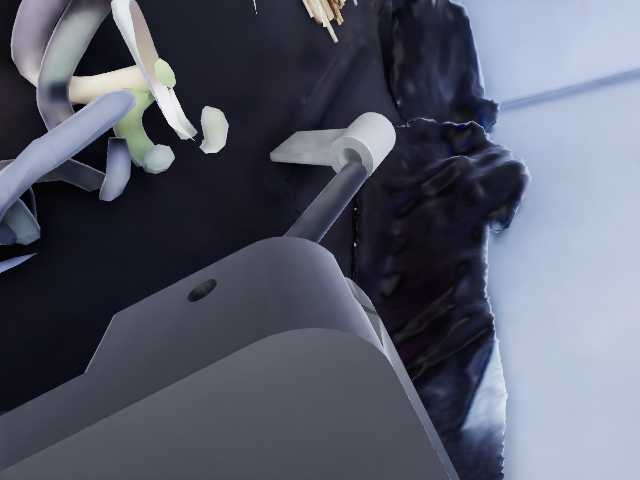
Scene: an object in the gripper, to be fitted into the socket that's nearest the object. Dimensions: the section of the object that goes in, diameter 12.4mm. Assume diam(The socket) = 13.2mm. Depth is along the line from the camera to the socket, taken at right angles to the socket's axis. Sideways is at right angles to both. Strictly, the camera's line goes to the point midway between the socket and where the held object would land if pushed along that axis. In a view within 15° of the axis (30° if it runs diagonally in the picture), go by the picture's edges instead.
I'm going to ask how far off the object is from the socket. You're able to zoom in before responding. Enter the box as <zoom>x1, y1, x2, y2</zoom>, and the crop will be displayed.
<zoom>310, 110, 430, 230</zoom>
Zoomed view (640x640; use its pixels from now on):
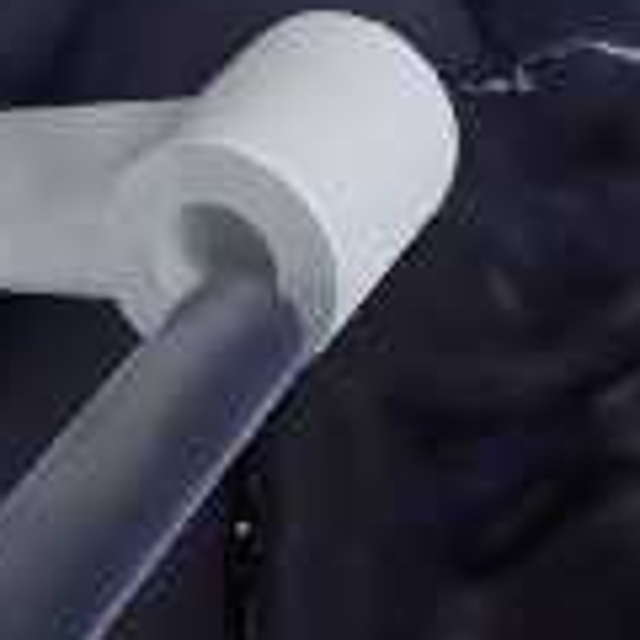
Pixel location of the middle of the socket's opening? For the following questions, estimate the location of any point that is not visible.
x=215, y=266
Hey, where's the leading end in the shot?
x=242, y=331
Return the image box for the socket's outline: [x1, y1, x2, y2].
[155, 203, 278, 326]
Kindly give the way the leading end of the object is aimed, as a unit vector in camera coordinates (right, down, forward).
[0.46, -0.61, 0.64]
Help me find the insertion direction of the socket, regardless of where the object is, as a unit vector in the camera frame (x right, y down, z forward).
[0.48, -0.59, 0.65]
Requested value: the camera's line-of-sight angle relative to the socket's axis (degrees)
38
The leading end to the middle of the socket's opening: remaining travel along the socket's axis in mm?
13.3 mm
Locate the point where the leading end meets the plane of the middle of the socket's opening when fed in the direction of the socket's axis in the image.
x=302, y=263
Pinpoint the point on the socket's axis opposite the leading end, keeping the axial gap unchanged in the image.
x=153, y=333
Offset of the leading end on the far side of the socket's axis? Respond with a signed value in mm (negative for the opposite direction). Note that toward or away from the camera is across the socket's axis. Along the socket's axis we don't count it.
-7.1
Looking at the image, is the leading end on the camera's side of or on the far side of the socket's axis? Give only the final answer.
camera's side
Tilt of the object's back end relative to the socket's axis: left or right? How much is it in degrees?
1° right
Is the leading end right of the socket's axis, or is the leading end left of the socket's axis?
right
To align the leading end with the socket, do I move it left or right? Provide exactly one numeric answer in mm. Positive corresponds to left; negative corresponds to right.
5.9
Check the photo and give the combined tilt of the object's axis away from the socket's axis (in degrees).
1
